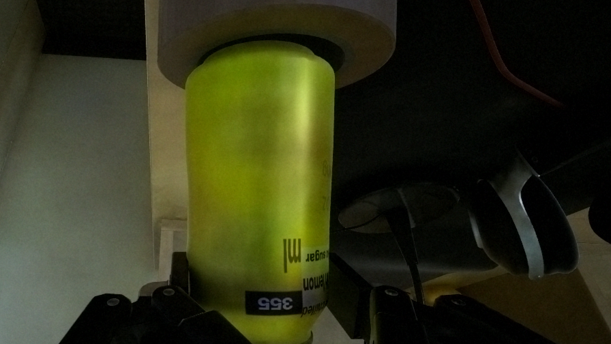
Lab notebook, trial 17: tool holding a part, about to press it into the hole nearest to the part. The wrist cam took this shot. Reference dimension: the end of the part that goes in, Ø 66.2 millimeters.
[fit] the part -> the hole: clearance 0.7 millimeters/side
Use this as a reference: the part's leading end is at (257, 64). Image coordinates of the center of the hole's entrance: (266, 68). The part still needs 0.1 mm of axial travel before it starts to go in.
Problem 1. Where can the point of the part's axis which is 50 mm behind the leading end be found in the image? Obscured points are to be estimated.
(254, 173)

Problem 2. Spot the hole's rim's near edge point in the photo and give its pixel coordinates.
(269, 33)

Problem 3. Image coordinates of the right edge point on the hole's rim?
(343, 64)

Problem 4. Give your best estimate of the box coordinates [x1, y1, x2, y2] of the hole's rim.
[196, 33, 345, 91]

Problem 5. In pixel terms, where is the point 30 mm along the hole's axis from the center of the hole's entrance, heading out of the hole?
(265, 131)

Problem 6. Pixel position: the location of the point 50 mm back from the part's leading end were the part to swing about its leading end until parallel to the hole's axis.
(254, 173)

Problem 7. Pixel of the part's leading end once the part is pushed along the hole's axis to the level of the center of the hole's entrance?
(257, 64)

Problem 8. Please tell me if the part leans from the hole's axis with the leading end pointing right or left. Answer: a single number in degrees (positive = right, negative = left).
-0.3

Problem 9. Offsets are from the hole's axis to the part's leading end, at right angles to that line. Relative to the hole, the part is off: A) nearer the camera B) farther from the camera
A

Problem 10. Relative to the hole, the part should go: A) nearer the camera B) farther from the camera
B
